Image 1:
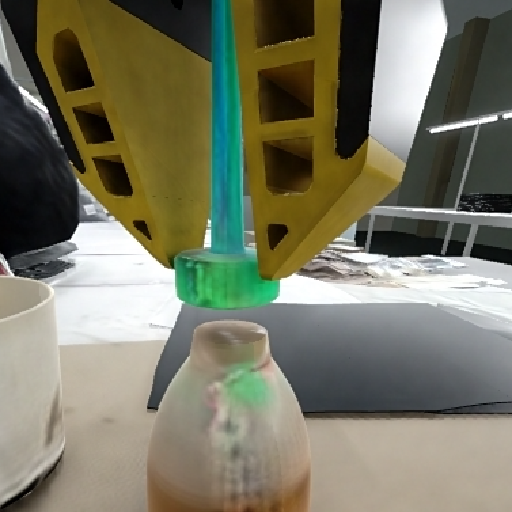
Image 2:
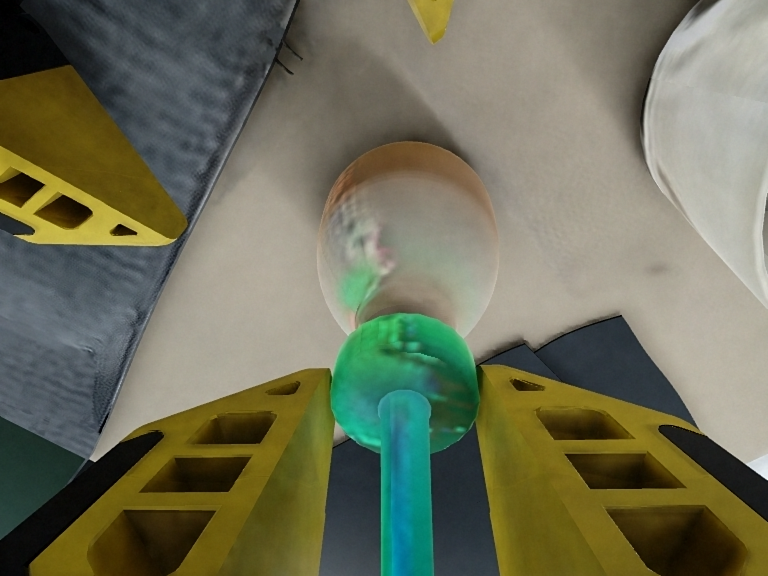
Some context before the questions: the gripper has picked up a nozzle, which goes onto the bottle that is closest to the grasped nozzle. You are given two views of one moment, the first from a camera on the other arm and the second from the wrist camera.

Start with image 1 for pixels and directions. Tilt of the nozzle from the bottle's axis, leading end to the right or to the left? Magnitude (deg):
1° right

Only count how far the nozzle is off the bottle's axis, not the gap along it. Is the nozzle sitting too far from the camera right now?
No
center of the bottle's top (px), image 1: [230, 330]
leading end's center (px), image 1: [228, 295]
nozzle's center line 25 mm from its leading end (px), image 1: [226, 205]
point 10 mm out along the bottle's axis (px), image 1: [231, 300]
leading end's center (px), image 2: [404, 370]
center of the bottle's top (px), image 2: [405, 345]
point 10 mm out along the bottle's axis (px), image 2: [404, 370]
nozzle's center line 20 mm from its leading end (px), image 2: [404, 436]
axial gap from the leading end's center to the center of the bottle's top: 12 mm
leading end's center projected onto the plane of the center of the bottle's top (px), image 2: [405, 339]
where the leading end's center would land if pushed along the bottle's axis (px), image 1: [227, 332]
